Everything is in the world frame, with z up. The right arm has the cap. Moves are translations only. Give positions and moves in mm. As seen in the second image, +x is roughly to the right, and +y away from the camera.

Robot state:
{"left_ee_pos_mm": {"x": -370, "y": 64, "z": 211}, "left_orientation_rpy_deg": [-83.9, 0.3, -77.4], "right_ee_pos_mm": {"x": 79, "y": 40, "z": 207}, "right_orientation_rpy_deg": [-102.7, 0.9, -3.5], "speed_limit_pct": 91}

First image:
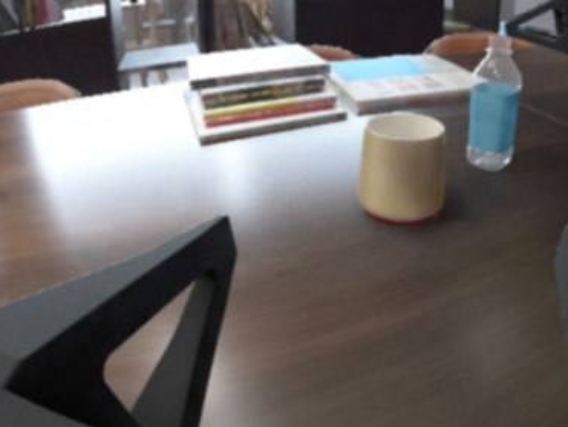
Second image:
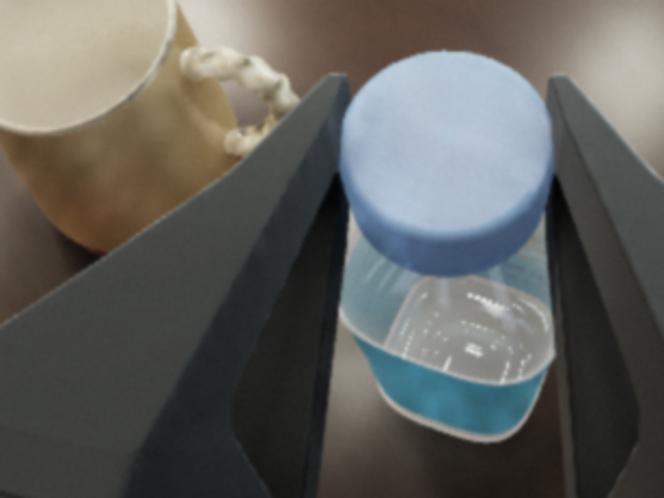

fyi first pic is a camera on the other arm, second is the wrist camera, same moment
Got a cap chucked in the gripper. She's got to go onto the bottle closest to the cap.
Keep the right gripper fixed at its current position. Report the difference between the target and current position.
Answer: {"x": 0, "y": 0, "z": 0}
